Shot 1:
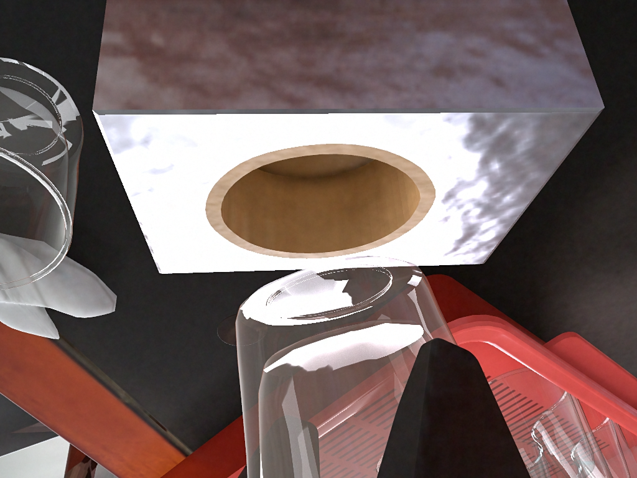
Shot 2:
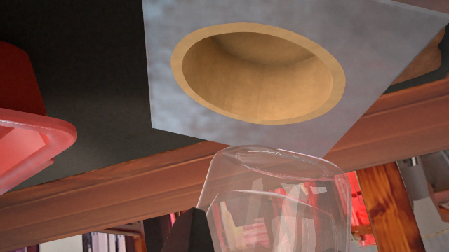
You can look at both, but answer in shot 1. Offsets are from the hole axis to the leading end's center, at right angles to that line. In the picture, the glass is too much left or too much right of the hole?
Too much right

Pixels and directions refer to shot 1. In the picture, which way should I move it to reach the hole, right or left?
left

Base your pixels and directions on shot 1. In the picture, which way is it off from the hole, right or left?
right

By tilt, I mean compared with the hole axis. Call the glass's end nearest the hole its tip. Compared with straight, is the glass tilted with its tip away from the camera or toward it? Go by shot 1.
It's tilted with its tip toward the camera.

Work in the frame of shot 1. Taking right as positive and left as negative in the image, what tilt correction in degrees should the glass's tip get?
8.0°

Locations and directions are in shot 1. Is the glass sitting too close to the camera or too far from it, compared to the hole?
Too close
